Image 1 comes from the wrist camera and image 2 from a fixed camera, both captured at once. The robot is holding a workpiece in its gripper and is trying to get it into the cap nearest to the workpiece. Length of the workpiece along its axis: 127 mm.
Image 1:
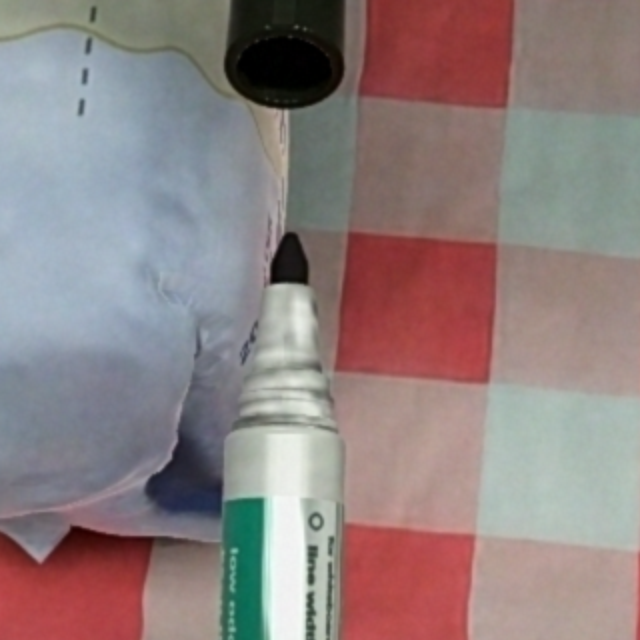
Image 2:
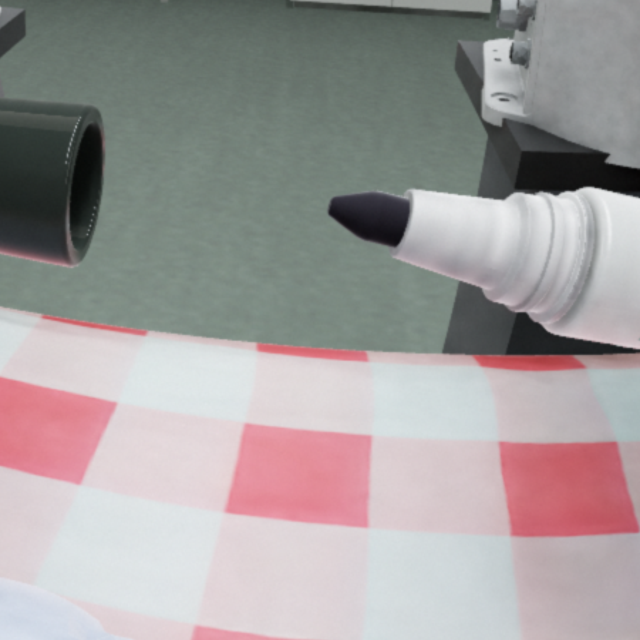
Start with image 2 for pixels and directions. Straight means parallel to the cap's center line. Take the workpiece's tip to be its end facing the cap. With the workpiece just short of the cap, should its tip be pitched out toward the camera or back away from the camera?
Back away from the camera
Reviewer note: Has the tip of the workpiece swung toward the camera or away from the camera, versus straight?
The tip has swung 6.8° toward the camera.
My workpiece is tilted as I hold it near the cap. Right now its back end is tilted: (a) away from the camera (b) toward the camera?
a
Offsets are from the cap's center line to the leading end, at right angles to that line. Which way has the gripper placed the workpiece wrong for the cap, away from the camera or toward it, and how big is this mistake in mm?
Away from the camera, 1.9 mm.
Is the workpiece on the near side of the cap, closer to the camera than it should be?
No
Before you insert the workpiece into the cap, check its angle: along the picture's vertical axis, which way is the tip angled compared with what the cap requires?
Up
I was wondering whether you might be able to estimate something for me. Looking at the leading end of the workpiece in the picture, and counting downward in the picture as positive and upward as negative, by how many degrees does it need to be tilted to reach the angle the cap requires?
+9.6°
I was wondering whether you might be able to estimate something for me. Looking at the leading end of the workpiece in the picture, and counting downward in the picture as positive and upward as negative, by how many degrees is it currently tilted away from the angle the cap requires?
-9.6°
